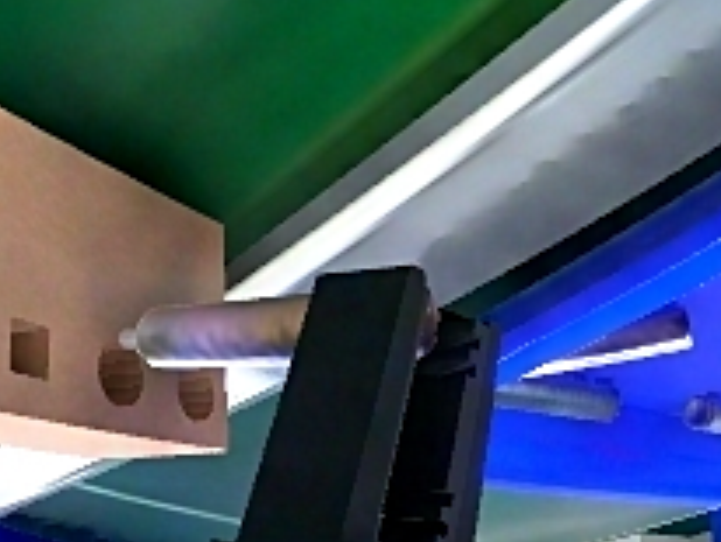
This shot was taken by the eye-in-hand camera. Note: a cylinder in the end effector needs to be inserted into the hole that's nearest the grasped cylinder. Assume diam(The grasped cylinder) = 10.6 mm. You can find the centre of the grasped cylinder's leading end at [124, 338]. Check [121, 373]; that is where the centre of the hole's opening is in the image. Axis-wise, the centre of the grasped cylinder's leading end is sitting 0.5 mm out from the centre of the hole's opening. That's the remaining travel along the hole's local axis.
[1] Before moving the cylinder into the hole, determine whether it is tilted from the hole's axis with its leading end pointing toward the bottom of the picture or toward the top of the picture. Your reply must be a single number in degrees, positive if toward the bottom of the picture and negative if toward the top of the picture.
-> -4
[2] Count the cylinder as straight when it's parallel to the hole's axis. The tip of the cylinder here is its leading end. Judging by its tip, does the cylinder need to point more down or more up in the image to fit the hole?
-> down
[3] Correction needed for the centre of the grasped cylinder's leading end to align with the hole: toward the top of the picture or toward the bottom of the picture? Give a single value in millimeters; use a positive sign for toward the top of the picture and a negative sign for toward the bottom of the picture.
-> -6.2
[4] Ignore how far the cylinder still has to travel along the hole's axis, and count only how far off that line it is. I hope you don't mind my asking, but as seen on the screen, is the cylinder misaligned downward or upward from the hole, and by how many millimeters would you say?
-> Upward, 6.2 mm
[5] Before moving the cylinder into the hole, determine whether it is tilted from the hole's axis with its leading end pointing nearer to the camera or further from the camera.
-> Further
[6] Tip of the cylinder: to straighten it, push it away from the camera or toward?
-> Toward
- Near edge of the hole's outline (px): [98, 376]
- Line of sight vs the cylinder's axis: 37°
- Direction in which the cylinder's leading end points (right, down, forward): [-0.77, 0.25, 0.59]
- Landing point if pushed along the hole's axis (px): [122, 339]
